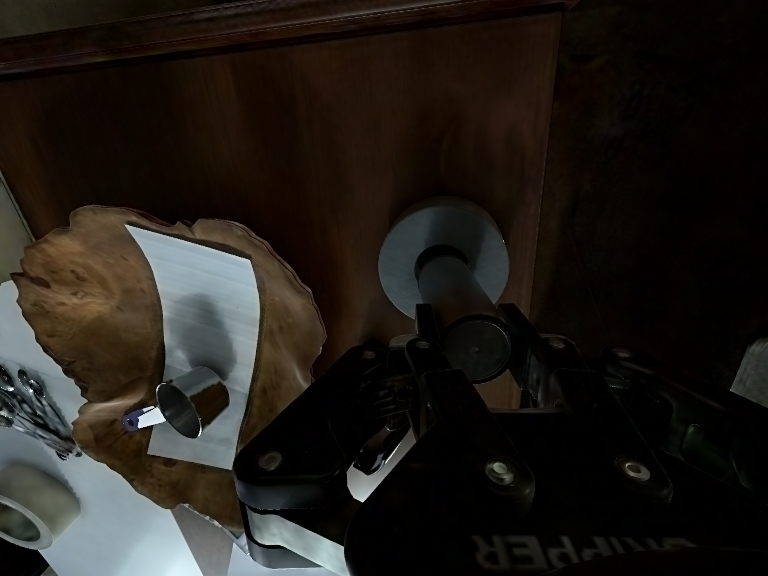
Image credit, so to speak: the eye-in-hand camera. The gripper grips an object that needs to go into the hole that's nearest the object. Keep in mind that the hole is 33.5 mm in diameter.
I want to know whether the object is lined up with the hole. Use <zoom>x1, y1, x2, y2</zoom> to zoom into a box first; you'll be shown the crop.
<zoom>340, 210, 540, 410</zoom>
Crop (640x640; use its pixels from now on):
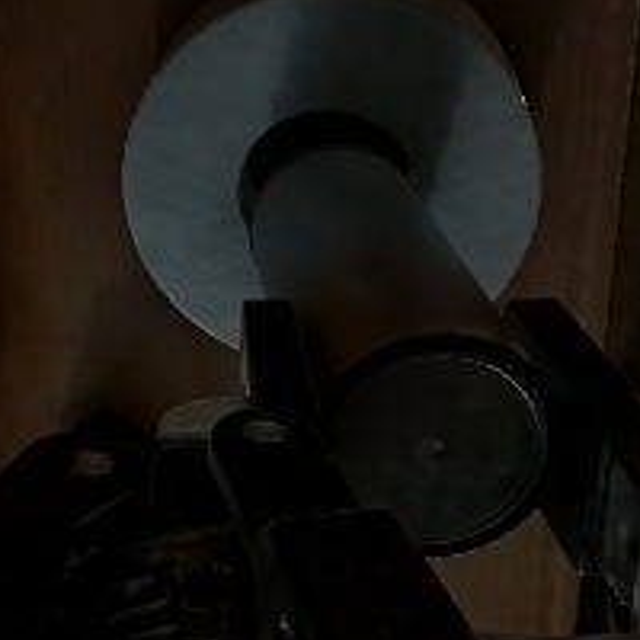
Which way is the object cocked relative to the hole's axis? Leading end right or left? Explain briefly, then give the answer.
Leading end at (335, 227)
50 mm back along its center line: (387, 345)
If it were straight, that would be at (328, 365)
The difference has a component of 57.5 px right
At about 6.84 px/mm, that's 57.5 / 6.84 = 8.4 mm
Its tail end leans asin(8.4 / 50) = 10° that way, so its leading end points left
Answer: left
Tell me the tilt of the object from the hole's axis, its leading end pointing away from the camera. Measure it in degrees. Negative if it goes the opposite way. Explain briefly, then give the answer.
Leading end at (335, 227)
50 mm back along its center line: (387, 345)
If it were straight, that would be at (328, 365)
The difference has a component of 21.4 px closer to the camera
At about 5.81 px/mm, that's 21.4 / 5.81 = 3.7 mm
Its tail end leans asin(3.7 / 50) = 4° that way, so its leading end points farther from the camera
Answer: 4
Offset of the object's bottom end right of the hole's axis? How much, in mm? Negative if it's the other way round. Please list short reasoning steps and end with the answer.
Leading end at (335, 227), hole at (325, 193)
Gap along the axis ≈ 5.8 mm
Pushed straight in, it lands at (335, 215)
Its miss has a component of 11.8 px right
Scale that way ≈ 5.28 px/mm
Offset = 11.8 / 5.28 = 2.2 mm
Answer: 2.2
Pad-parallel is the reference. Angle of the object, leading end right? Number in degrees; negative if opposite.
-1
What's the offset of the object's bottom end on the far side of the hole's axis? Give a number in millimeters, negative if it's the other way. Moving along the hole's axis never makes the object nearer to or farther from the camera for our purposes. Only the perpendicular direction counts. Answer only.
4.3
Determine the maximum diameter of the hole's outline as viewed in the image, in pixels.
178 px
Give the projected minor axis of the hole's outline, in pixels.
161 px
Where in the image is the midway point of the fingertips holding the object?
(391, 358)
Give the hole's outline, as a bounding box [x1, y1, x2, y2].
[237, 110, 414, 272]
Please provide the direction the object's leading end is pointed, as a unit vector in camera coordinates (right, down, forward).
[0.00, -0.37, 0.93]
